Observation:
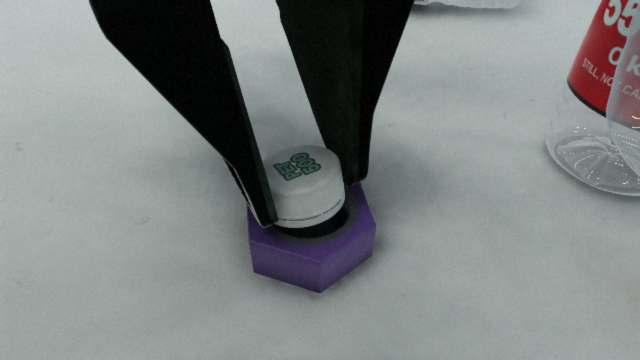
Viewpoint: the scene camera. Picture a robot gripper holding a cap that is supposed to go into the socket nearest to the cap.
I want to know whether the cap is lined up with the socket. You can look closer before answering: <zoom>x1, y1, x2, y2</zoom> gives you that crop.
<zoom>220, 80, 410, 270</zoom>
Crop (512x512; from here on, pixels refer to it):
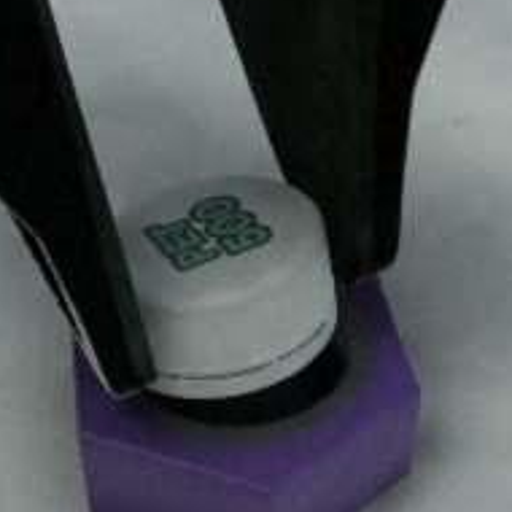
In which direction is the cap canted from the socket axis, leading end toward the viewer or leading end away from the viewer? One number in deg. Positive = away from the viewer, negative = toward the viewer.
-6.5
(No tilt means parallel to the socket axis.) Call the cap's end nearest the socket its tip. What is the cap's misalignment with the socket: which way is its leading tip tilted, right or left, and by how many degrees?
Right, 7.6 degrees
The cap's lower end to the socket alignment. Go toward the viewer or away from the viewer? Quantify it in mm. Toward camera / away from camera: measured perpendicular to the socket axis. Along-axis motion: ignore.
0.6 mm away
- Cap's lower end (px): (224, 322)
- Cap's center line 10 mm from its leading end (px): (212, 261)
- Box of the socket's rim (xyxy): [123, 264, 352, 426]
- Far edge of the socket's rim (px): (235, 264)
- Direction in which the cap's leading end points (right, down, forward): [0.13, 0.81, 0.57]
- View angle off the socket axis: 45.1°
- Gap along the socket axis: 3.8 mm
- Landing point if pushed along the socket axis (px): (224, 342)
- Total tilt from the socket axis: 10.0°
